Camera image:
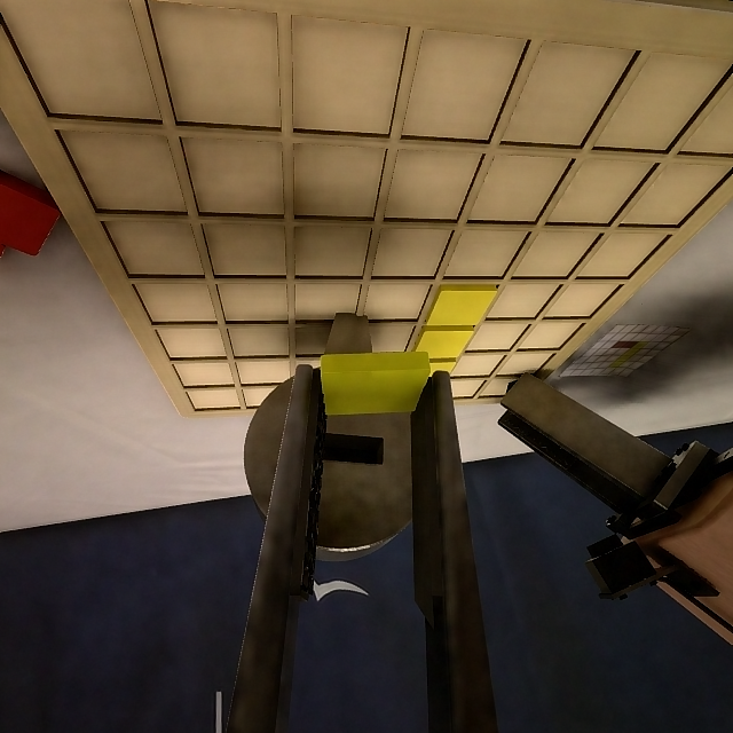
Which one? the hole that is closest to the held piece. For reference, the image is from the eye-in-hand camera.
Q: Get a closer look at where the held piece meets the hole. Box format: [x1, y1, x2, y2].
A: [260, 350, 440, 530]
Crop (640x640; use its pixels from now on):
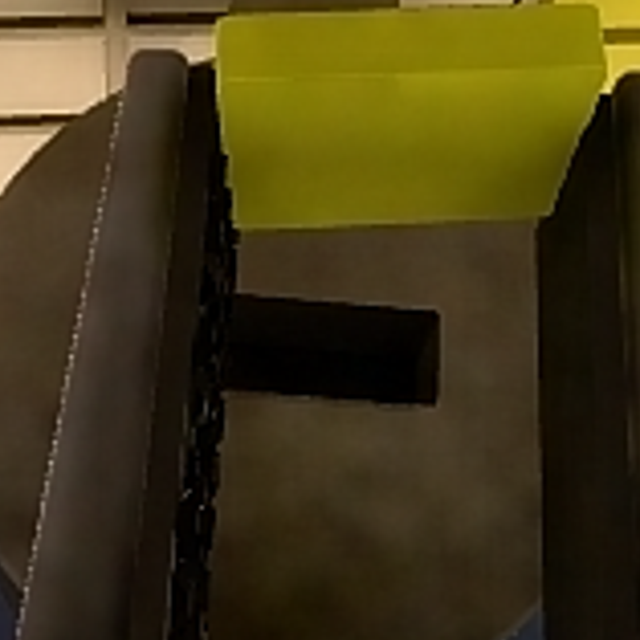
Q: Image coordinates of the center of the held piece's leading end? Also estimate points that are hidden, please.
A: [391, 195]
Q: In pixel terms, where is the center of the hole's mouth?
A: [294, 346]
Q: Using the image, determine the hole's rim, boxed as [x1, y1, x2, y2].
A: [141, 286, 439, 406]
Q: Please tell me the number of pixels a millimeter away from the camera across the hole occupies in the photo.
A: 9.2
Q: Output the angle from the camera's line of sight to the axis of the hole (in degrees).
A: 20
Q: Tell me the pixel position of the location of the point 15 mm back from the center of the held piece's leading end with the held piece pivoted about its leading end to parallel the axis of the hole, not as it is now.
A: [423, 104]
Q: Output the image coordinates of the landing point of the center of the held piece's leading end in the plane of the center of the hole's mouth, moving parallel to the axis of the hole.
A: [326, 382]
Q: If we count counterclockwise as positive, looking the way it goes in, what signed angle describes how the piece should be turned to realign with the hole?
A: -6°
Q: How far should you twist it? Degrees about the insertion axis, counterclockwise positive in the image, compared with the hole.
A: -6
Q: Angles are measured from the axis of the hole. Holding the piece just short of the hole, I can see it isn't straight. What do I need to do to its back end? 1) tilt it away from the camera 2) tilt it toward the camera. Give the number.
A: 1
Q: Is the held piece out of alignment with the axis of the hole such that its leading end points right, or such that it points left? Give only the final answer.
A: Right
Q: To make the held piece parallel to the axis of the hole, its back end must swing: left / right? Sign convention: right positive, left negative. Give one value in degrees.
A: 5
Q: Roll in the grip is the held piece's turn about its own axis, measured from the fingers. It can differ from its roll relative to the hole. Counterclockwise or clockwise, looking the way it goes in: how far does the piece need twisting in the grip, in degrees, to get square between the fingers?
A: clockwise, 6 degrees
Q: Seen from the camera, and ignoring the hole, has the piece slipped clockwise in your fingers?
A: No
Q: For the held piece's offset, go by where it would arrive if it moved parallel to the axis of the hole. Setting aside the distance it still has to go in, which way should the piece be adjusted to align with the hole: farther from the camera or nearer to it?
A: Farther
